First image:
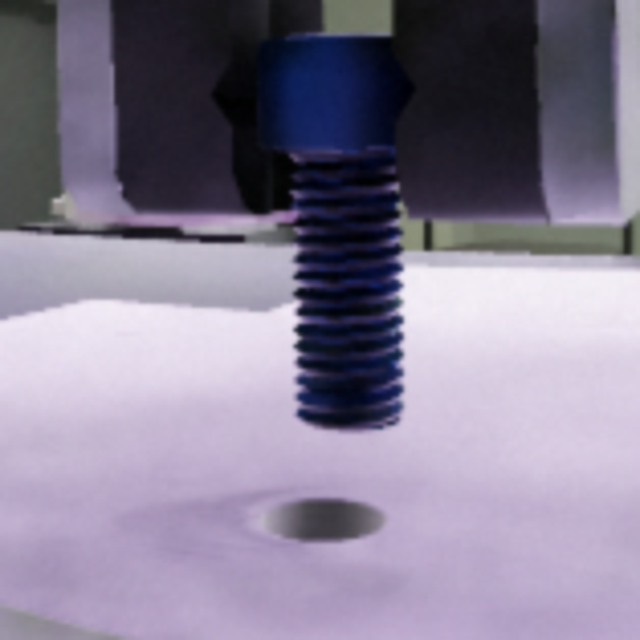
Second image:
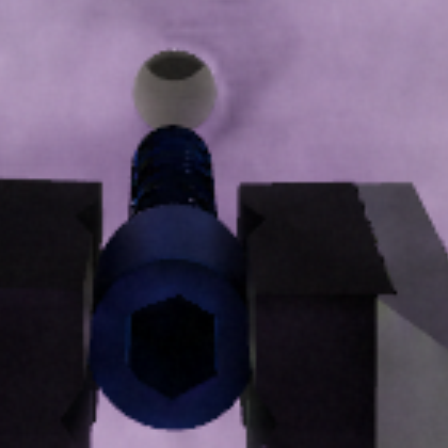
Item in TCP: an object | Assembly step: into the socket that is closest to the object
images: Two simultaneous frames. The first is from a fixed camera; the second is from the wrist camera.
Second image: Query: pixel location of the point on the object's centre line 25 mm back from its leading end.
(170, 325)
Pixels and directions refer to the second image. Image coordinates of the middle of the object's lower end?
(172, 162)
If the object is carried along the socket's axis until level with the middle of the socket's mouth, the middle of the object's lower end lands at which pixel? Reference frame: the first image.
(348, 500)
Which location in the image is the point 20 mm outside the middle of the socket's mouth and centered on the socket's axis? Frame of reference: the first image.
(324, 245)
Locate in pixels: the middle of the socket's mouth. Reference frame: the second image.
(174, 92)
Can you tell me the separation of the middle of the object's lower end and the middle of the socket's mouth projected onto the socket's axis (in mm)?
6.5 mm
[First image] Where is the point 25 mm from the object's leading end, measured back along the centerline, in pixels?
(349, 81)
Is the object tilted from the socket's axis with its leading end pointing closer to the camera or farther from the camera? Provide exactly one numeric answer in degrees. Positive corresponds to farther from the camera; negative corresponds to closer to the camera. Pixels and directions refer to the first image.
1
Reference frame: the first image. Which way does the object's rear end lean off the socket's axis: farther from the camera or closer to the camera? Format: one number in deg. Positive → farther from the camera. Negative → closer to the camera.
-1
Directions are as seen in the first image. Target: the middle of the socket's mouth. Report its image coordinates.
(322, 518)
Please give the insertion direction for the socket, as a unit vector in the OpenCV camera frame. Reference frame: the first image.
[0.01, 1.00, -0.03]
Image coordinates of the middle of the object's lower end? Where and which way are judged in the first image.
(349, 418)
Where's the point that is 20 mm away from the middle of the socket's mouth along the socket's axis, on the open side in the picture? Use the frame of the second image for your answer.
(175, 190)
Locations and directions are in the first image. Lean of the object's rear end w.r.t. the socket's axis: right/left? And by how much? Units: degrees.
0°
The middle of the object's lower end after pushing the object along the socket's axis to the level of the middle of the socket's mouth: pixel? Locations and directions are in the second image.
(171, 132)
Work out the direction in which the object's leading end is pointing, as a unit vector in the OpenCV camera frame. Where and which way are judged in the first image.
[0.01, 1.00, -0.01]
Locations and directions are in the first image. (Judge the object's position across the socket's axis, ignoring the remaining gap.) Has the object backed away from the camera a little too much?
Yes
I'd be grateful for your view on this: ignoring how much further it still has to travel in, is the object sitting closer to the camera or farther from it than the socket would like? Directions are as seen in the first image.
farther
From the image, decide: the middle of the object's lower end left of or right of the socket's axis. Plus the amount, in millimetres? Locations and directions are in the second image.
left, 0.3 mm
